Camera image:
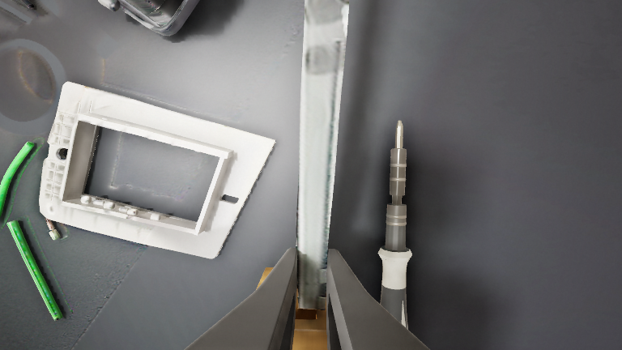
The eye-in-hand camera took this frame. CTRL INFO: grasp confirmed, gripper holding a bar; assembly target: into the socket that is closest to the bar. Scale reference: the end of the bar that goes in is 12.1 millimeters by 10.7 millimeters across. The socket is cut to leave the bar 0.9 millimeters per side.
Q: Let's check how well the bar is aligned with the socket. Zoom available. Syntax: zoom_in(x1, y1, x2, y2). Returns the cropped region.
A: zoom_in(230, 190, 380, 340)
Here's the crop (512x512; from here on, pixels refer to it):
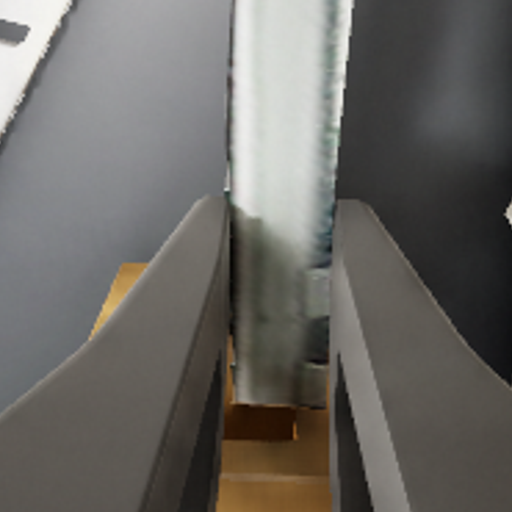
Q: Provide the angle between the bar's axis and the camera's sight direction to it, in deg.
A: 47
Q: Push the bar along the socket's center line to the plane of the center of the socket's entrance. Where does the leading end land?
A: (279, 400)
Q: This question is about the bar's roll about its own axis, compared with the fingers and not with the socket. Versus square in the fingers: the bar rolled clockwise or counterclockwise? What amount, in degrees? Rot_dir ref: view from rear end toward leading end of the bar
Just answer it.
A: 2° clockwise
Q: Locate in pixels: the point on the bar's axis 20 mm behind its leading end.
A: (286, 223)
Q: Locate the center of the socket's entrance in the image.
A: (239, 408)
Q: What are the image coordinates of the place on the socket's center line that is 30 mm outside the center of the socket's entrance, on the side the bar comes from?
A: (248, 140)
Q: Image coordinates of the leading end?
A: (280, 371)
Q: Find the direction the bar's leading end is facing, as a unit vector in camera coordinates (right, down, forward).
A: [-0.03, 0.92, 0.39]
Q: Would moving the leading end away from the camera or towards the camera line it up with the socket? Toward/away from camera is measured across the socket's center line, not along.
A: Towards
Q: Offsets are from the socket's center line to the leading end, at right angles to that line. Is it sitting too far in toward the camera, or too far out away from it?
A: Too far out away from it
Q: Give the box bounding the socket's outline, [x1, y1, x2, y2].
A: [176, 377, 296, 443]
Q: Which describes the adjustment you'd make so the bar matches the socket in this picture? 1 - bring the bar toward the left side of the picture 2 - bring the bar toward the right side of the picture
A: 1
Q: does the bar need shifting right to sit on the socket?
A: no
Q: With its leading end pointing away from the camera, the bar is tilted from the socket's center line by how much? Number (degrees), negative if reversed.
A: 19
